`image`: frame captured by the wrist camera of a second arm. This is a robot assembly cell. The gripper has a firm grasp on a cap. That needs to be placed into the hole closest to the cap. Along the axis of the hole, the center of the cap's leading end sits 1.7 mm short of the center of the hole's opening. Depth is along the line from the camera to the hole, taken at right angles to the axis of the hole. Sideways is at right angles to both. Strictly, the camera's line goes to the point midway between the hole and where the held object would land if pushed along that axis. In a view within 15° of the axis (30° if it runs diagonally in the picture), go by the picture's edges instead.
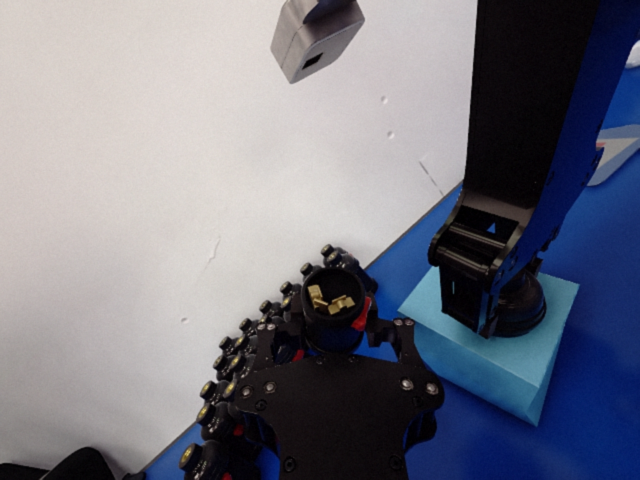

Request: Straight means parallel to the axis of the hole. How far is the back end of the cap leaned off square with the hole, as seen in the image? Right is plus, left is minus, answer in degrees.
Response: -5°
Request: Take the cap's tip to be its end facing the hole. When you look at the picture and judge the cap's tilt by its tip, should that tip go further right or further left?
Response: The tip should go further left.
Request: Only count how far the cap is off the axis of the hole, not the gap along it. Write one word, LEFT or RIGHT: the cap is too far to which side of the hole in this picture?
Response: RIGHT
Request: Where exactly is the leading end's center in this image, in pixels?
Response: x=500, y=303
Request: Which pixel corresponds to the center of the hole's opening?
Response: x=494, y=304
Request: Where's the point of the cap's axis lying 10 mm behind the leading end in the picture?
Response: x=500, y=292
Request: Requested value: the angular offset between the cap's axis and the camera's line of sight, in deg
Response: 38
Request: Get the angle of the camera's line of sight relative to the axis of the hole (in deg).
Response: 38
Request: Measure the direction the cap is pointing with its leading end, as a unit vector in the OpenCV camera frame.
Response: [0.34, 0.76, 0.56]
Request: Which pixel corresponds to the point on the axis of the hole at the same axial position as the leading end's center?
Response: x=494, y=302
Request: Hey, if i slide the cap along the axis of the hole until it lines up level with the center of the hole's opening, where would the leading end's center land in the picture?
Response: x=499, y=305
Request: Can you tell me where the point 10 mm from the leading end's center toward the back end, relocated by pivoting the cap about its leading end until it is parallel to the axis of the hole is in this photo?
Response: x=502, y=293
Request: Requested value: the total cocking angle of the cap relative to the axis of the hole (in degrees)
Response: 5
